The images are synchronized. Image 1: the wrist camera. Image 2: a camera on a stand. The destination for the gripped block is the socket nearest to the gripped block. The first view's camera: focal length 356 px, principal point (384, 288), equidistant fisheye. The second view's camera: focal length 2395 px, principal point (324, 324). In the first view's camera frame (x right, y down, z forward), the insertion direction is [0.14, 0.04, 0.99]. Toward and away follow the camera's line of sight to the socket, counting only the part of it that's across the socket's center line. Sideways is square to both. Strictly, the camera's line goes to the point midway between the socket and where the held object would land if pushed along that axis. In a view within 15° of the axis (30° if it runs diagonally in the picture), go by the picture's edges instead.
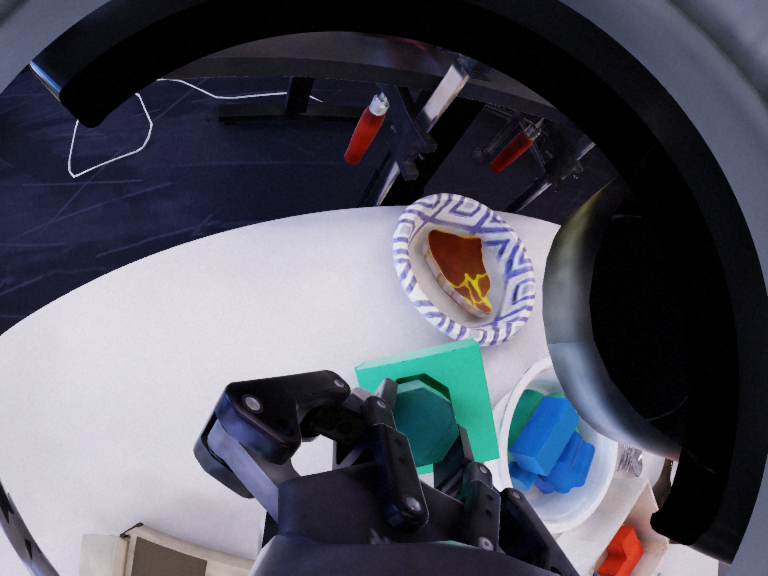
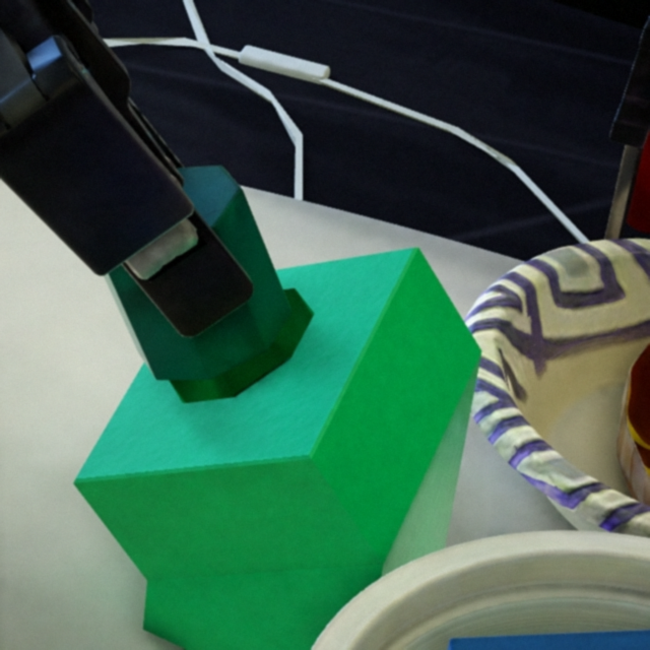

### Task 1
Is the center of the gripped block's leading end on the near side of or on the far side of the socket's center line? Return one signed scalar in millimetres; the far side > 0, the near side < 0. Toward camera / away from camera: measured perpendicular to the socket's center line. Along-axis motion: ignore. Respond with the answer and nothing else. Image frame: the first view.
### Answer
2.7
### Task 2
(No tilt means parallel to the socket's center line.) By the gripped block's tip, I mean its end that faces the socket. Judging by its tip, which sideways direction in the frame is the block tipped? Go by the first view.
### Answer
Left
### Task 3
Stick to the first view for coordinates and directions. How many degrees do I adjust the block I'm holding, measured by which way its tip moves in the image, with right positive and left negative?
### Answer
6°
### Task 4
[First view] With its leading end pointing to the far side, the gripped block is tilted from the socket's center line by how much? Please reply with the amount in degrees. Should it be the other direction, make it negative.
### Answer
8
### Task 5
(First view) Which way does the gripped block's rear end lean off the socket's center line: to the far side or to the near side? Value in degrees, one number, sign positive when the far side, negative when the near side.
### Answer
-8
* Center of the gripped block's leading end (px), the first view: (412, 414)
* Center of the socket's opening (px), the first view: (417, 407)
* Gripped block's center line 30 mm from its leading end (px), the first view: (415, 425)
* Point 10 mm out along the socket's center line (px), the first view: (417, 412)
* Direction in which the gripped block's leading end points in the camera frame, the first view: [0.02, 0.16, 0.99]
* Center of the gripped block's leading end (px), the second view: (215, 333)
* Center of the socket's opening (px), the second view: (239, 345)
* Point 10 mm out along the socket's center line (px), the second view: (220, 317)
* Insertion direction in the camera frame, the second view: [0.47, 0.72, 0.51]
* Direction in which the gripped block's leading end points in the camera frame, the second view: [0.31, 0.79, 0.52]
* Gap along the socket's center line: 6.1 mm
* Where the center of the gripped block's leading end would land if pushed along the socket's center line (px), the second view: (226, 350)
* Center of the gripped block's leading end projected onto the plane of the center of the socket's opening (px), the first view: (412, 411)
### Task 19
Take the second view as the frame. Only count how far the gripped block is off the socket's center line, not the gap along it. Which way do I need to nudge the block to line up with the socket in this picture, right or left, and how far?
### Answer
Right, 3.5 mm
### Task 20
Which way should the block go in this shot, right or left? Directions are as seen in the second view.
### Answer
It should go right.
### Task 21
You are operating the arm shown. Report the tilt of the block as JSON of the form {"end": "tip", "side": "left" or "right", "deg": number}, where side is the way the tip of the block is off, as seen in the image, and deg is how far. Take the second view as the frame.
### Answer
{"end": "tip", "side": "left", "deg": 10}
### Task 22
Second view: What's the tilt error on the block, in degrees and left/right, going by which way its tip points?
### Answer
10° left
